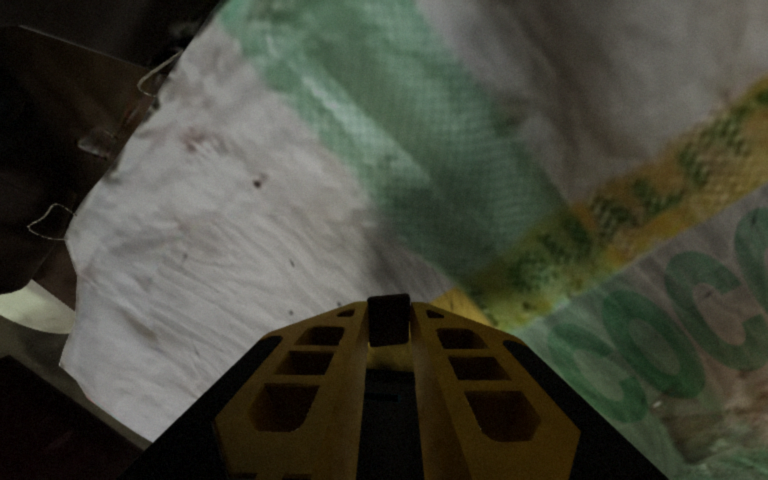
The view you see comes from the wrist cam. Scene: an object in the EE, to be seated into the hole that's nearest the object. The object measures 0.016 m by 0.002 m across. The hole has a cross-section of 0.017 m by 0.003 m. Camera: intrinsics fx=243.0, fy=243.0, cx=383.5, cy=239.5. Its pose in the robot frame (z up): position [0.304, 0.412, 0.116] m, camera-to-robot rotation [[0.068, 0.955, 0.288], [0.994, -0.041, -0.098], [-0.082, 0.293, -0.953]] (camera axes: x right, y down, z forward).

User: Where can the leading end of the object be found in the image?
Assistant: x=388, y=343
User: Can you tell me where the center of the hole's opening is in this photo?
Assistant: x=379, y=397
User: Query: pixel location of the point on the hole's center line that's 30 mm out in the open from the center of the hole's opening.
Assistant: x=378, y=356
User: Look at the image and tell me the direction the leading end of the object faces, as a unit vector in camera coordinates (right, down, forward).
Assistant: [0.01, 0.91, 0.42]
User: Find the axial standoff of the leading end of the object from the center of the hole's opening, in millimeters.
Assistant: 31.6 mm
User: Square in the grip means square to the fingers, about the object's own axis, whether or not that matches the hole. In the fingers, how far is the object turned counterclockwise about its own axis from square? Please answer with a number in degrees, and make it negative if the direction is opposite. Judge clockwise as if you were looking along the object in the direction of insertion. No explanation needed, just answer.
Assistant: 8.5
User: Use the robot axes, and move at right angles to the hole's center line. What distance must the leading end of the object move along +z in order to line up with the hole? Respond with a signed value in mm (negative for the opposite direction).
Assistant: 4.7
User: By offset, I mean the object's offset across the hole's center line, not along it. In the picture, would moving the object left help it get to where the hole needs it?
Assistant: Yes
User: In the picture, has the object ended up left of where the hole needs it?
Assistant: No
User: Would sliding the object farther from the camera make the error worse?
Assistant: Yes
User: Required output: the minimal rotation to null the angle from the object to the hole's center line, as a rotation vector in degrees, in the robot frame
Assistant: [0, 5, -1]
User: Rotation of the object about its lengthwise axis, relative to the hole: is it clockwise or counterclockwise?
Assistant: Counterclockwise
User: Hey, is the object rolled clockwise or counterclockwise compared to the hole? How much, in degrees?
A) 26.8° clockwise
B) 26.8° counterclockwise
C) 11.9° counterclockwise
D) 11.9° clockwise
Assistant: C
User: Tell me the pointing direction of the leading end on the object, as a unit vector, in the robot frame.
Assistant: [0.99, -0.07, -0.14]
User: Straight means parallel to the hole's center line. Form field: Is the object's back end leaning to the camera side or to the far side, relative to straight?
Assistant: The back end leans 5.3° to the far side.
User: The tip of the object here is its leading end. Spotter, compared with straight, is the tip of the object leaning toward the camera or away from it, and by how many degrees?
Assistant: Toward the camera, 5.3°
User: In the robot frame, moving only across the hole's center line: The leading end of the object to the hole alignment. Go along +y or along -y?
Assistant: -y
